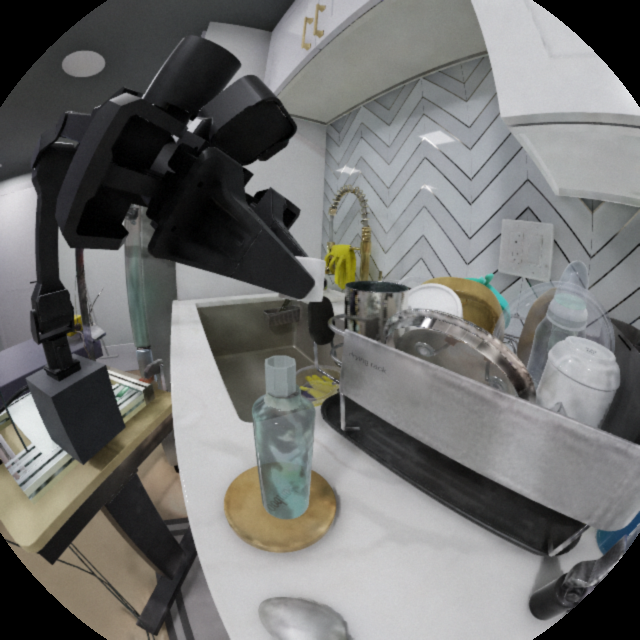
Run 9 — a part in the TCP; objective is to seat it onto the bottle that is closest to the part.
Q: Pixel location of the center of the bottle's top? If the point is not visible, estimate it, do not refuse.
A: [280, 361]
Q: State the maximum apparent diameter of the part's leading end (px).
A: 44 px
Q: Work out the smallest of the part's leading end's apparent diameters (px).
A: 3 px
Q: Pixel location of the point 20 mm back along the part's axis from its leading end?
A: [304, 260]
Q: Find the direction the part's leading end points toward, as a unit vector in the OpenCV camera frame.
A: [-0.11, 0.98, 0.14]
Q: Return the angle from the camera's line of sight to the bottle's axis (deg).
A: 65 deg
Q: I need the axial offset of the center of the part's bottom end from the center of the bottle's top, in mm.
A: 34 mm
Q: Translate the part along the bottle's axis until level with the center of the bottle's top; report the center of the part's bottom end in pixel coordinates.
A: [298, 359]
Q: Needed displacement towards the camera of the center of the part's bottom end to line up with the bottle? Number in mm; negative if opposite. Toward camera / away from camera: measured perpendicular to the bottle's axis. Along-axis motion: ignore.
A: 3
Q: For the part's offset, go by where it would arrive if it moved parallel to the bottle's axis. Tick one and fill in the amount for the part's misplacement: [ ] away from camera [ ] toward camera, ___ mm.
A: Away from camera, 3 mm
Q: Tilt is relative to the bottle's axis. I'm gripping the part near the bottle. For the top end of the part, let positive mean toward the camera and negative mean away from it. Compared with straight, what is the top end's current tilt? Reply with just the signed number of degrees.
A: -8
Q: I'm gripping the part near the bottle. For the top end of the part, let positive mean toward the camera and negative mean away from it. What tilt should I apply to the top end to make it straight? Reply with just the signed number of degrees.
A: 8
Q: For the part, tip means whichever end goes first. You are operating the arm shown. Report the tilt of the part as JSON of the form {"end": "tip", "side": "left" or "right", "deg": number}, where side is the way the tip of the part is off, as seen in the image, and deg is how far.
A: {"end": "tip", "side": "left", "deg": 4}
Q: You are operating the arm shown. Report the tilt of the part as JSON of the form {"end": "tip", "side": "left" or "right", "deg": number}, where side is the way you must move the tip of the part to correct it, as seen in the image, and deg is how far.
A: {"end": "tip", "side": "right", "deg": 4}
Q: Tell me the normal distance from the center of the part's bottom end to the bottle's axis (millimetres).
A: 11 mm
